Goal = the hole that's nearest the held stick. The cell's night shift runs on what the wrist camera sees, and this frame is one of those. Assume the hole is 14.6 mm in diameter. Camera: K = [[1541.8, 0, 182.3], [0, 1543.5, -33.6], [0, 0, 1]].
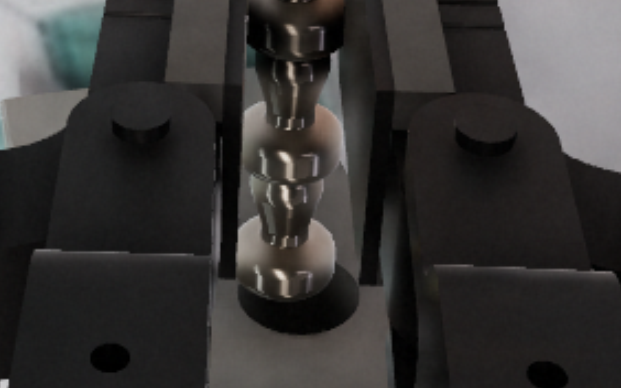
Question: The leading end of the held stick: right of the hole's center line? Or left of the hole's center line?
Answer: left

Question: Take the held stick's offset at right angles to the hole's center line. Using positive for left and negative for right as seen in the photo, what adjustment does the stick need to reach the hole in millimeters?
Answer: -2 mm

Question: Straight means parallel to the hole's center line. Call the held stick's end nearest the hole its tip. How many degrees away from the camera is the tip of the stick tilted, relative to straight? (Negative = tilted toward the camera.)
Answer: -3°

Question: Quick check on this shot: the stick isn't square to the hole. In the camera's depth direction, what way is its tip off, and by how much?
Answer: Toward the camera, 3°

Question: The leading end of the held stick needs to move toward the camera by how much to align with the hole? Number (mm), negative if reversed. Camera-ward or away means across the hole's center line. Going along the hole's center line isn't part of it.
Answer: -2

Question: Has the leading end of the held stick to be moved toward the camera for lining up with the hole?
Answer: no
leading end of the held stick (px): [282, 275]
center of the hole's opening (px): [298, 292]
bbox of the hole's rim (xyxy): [237, 253, 359, 334]
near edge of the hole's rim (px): [298, 334]
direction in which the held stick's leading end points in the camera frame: [-0.01, 0.90, 0.44]
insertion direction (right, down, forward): [0.02, 0.88, 0.48]
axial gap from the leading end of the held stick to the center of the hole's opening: 4 mm
